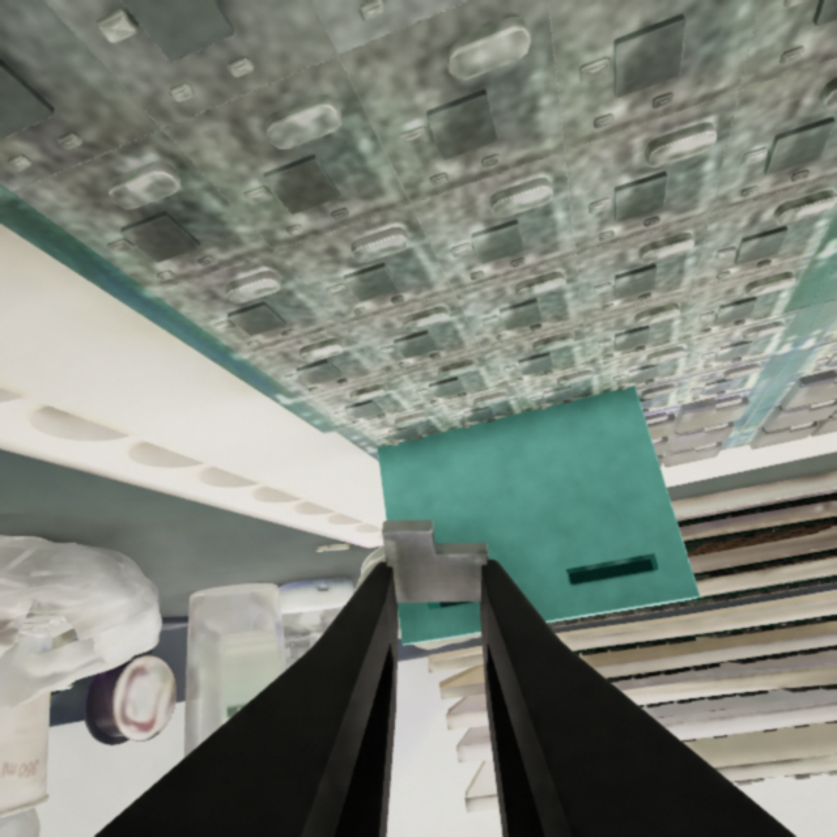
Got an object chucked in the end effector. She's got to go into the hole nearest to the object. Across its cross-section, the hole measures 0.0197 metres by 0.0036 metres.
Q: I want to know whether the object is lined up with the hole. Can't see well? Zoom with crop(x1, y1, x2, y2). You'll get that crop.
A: crop(380, 470, 590, 680)
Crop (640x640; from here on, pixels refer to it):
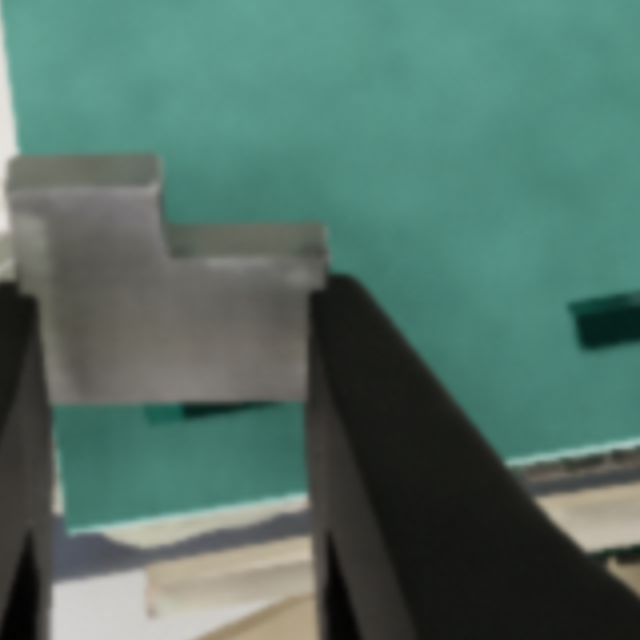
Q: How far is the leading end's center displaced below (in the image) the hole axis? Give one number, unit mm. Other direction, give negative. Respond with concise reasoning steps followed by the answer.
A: Leading end at (177, 390), hole at (264, 381)
Gap along the axis ≈ 27.6 mm
Pushed straight in, it lands at (269, 404)
Its miss has a component of 22.8 px down in the image
Scale that way ≈ 13.52 px/mm
Offset = 22.8 / 13.52 = 1.7 mm
=> 1.7
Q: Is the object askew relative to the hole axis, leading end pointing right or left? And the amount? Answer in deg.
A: 11 degrees left
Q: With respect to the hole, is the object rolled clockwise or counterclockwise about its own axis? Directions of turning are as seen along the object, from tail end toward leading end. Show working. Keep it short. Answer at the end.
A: Across its leading end, its midline runs from (31, 392) to (324, 388)
Matched to the hole, that would run from (31, 400) to (323, 380)
So it's rolled about 4° clockwise
=> clockwise
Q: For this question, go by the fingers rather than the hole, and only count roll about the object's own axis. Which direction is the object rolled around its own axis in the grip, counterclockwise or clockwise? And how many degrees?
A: 0 degrees
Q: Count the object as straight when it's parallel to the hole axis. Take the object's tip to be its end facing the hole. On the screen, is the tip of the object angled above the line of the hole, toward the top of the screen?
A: No
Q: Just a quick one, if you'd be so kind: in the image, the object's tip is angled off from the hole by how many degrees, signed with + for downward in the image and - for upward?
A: +34°
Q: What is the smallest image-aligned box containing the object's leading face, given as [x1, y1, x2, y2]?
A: [30, 372, 326, 408]
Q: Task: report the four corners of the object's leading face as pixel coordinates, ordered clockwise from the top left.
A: (32, 377), (323, 372), (326, 403), (30, 408)
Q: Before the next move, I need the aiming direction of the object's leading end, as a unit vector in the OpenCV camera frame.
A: [0.05, 0.80, 0.59]
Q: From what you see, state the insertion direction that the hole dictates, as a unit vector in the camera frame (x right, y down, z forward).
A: [0.29, 0.31, 0.91]
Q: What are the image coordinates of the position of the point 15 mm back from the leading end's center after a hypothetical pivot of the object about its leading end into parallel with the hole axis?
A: (108, 379)
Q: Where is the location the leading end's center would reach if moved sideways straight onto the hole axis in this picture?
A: (171, 362)
